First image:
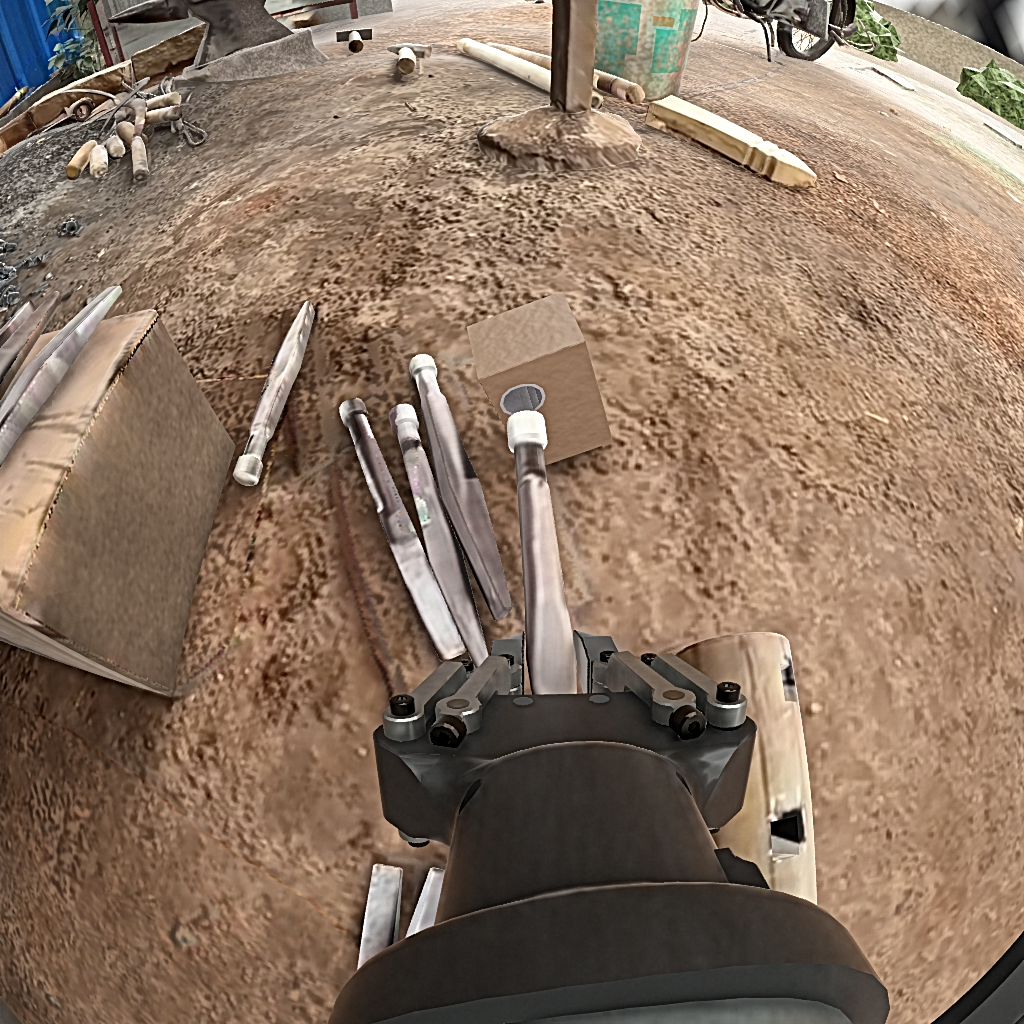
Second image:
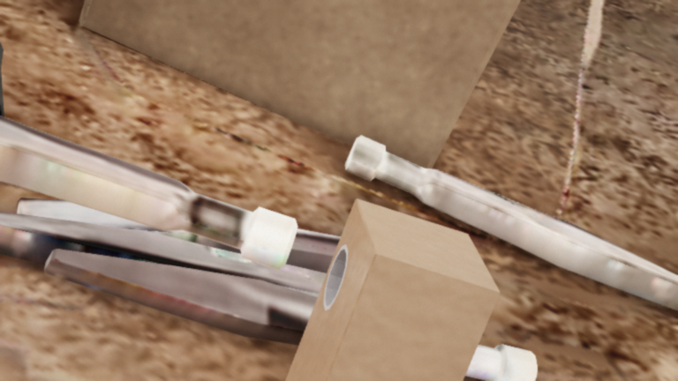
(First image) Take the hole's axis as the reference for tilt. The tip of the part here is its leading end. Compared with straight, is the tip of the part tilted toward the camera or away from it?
The tip is tilted 2° toward the camera.

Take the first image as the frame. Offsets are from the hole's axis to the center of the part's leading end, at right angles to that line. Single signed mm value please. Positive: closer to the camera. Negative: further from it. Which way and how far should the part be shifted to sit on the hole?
-6.3

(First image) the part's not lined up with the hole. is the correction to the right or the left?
to the right

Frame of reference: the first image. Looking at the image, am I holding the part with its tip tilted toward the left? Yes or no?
No
